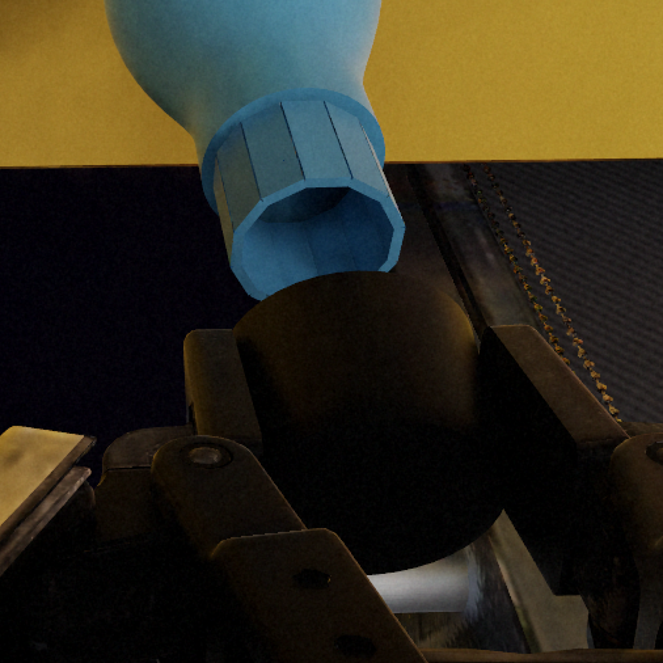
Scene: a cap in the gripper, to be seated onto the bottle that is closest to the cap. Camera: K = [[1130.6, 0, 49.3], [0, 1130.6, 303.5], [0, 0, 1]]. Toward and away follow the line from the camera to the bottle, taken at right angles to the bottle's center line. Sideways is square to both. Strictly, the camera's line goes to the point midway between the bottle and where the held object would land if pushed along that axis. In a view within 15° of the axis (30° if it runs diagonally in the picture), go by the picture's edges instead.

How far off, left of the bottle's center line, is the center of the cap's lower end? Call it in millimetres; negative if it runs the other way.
+1
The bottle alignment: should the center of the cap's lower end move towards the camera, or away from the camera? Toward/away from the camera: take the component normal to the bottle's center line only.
Away
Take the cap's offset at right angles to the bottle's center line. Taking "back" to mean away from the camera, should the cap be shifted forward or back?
back
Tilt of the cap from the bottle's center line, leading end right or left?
Right
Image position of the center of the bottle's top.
(316, 247)
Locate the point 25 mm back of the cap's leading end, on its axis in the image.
(371, 494)
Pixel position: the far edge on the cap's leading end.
(367, 433)
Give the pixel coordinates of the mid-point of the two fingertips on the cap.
(346, 382)
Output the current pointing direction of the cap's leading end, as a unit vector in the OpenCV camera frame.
[0.04, -0.70, 0.71]
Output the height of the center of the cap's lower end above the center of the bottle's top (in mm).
38 mm
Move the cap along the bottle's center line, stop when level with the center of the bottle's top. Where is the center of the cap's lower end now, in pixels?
(298, 207)
